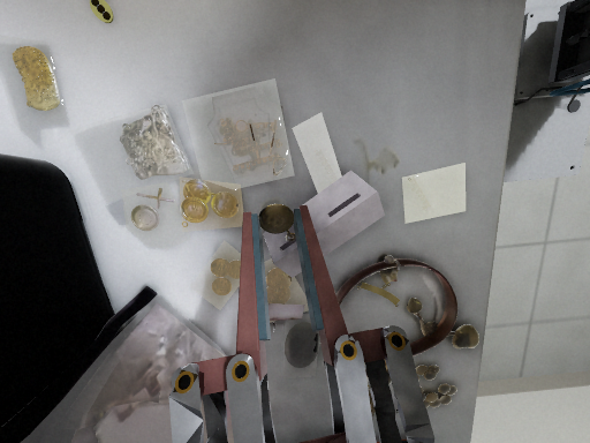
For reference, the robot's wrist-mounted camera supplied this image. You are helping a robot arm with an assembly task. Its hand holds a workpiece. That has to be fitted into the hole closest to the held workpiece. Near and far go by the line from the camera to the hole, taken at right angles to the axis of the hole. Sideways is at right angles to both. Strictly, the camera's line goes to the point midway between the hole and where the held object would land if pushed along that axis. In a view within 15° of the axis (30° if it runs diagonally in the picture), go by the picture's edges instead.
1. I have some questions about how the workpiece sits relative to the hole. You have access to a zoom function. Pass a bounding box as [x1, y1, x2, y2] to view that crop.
[240, 170, 360, 290]
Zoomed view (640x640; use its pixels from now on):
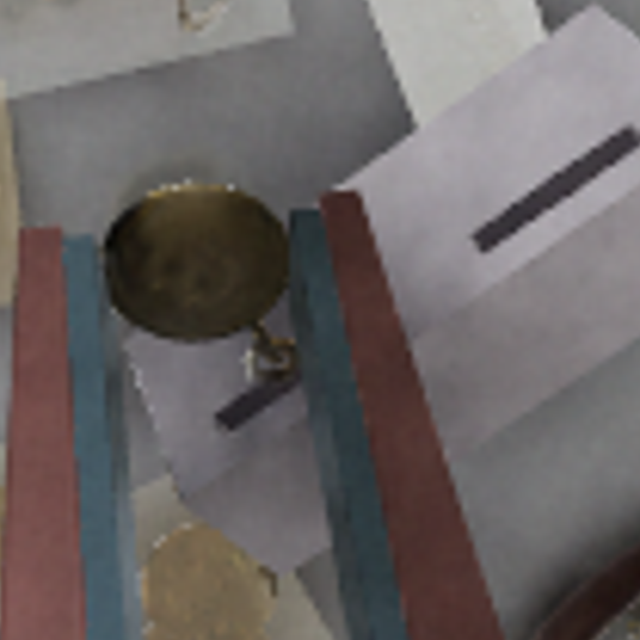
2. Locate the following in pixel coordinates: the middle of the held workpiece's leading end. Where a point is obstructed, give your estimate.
(287, 377)
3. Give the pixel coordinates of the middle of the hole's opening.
(292, 374)
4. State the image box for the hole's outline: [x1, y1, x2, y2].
[214, 311, 373, 436]
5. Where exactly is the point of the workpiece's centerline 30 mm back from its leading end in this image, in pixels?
(151, 208)
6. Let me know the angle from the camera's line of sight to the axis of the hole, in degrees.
42.7 deg
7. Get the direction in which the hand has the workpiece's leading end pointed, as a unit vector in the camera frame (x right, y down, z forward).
[0.46, 0.64, 0.61]
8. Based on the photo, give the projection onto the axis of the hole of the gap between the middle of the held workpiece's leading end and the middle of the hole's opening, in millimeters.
0.2 mm
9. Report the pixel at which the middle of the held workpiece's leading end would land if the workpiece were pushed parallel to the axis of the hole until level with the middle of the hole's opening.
(287, 378)
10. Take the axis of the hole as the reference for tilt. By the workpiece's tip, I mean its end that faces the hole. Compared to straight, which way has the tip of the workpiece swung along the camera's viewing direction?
Toward the camera
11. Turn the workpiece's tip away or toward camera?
away
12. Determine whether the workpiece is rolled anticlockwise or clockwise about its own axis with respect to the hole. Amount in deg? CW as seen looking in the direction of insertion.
clockwise, 9.1 deg
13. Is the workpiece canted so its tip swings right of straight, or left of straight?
Left
